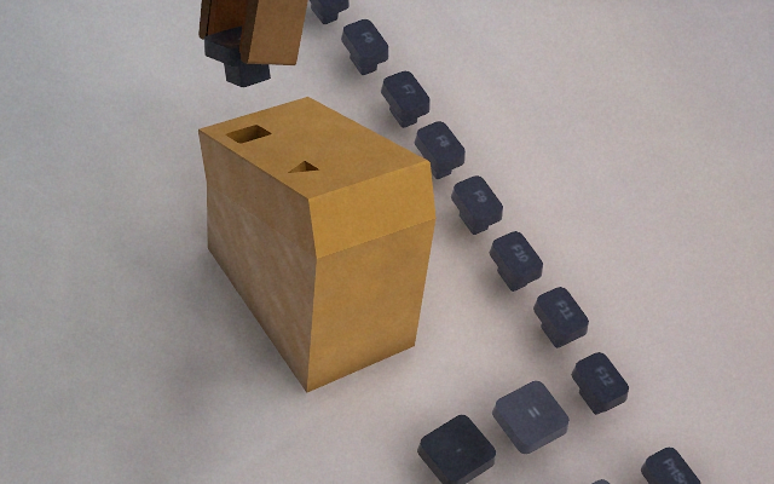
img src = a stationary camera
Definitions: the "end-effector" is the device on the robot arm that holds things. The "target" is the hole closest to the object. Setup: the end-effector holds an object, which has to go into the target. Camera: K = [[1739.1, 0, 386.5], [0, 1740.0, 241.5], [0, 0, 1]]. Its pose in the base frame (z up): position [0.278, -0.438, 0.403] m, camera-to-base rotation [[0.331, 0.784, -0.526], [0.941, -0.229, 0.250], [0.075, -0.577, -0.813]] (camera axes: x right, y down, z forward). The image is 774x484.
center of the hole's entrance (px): (248, 134)
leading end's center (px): (248, 79)
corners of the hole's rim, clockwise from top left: (223, 134), (256, 124), (272, 133), (239, 144)
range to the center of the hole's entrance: 45.3 cm
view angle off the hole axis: 69.4°
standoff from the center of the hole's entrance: 17.3 mm
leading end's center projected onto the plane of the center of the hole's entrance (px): (258, 143)
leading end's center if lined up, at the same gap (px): (238, 71)

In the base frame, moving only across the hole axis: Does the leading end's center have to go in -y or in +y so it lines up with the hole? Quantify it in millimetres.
0.5 mm -y

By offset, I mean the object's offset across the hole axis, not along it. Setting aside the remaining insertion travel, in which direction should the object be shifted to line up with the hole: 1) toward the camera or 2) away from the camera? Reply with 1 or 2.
2

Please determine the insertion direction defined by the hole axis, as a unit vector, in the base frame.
[0.52, 0.00, -0.85]

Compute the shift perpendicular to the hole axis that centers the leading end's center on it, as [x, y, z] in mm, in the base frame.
[-6.7, -0.5, -4.1]

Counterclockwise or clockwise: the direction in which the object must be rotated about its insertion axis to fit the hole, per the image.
clockwise

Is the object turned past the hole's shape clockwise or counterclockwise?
counterclockwise

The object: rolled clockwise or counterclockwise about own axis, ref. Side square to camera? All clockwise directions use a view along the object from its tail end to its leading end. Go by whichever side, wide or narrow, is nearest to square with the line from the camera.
counterclockwise
